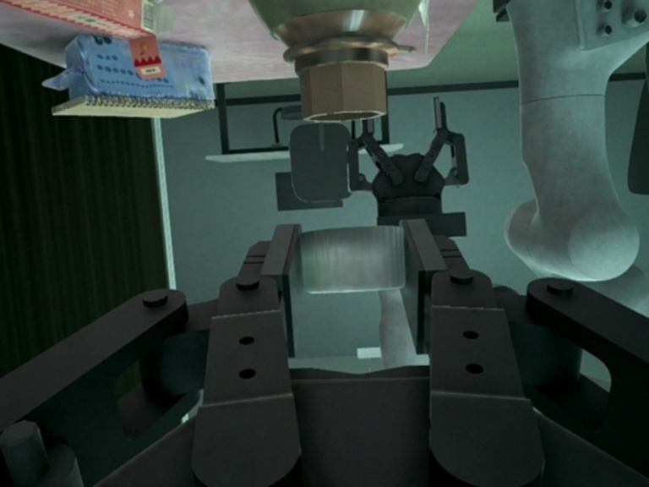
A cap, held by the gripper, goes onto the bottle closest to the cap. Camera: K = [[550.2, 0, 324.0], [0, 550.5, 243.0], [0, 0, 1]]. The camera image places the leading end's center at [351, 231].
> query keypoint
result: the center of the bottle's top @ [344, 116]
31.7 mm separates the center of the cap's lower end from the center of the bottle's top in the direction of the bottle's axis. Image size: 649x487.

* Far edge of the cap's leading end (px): [351, 234]

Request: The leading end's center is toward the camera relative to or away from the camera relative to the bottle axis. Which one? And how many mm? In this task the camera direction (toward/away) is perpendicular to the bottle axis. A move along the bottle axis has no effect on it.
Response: Hard to tell from this view: somewhere between 13.0 mm toward and 2.0 mm toward. A closer look or another angle would help.

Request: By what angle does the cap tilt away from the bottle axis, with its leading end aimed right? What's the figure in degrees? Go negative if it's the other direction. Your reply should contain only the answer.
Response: 0

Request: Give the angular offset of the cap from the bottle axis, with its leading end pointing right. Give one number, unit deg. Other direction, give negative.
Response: 0
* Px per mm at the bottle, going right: 3.6
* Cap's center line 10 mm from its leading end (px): [353, 267]

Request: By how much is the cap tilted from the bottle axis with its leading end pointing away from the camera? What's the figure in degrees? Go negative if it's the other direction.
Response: +10
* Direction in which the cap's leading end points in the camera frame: [-0.05, -1.00, 0.06]
